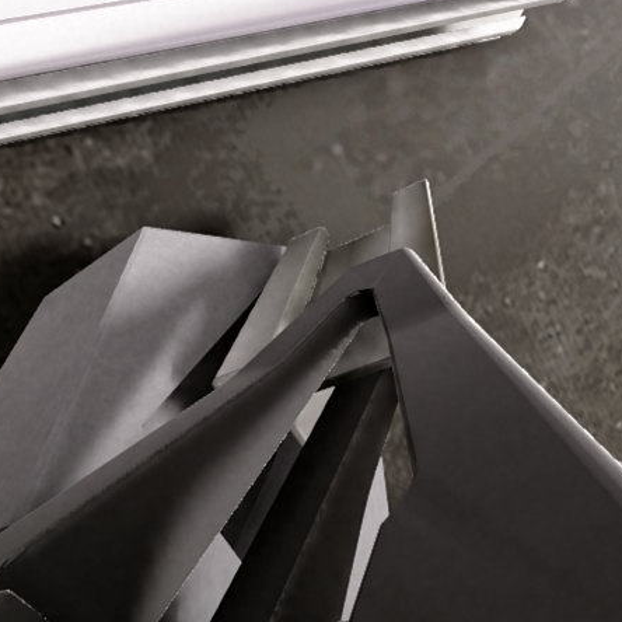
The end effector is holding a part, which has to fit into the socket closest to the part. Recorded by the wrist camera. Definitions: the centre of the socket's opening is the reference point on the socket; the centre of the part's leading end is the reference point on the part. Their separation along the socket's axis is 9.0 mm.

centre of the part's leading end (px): (305, 364)
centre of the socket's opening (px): (277, 412)
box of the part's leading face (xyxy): [208, 240, 358, 544]
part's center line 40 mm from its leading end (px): (443, 313)
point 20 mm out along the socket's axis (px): (339, 383)
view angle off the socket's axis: 51 degrees
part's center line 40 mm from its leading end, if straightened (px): (433, 300)
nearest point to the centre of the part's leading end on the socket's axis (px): (304, 399)
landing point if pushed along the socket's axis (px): (280, 376)
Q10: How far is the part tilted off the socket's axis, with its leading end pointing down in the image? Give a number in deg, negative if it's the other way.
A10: -5
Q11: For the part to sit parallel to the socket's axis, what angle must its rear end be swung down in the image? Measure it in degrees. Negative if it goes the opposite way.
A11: -5
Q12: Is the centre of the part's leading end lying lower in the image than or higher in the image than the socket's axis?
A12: higher
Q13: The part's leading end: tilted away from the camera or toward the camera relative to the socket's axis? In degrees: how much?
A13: toward, 5 degrees
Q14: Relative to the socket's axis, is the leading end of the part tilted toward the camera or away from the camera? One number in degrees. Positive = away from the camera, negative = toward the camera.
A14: -5
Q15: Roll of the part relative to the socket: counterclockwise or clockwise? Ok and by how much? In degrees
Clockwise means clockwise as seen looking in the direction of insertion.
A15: counterclockwise, 8 degrees
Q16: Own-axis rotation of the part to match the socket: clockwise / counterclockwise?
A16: clockwise
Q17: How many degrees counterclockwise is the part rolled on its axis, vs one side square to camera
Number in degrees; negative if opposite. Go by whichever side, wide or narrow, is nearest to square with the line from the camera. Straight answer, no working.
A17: 36
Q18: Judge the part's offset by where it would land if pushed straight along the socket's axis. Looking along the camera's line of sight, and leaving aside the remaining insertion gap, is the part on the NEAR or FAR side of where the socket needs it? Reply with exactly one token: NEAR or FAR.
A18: FAR
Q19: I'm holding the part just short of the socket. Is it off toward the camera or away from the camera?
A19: It's off away from the camera.
